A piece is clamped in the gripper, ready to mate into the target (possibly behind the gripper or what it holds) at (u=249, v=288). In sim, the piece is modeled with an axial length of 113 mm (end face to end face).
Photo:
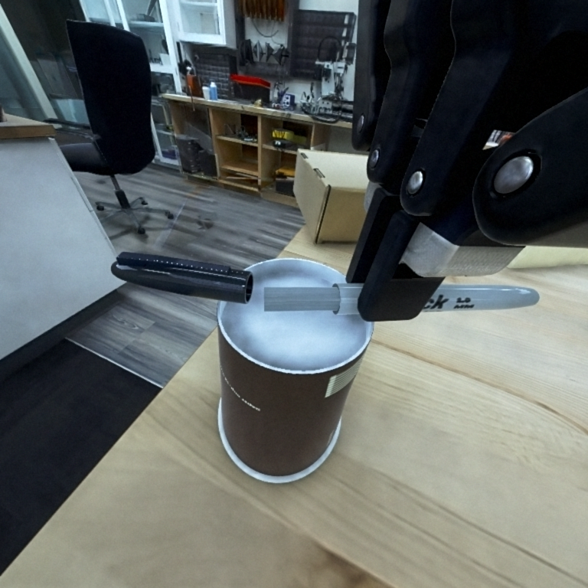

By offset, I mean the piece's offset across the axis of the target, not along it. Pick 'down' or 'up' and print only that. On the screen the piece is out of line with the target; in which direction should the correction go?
up
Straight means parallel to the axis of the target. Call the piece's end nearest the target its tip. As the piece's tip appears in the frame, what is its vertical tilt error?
Tip tilted down
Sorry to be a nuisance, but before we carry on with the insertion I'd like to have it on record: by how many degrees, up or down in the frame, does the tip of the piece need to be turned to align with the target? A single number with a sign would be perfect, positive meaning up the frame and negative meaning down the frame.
+9°
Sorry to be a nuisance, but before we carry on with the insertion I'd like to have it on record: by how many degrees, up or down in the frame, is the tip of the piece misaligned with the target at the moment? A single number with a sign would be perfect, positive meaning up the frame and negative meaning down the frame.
-9°
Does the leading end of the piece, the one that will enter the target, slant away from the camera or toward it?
toward
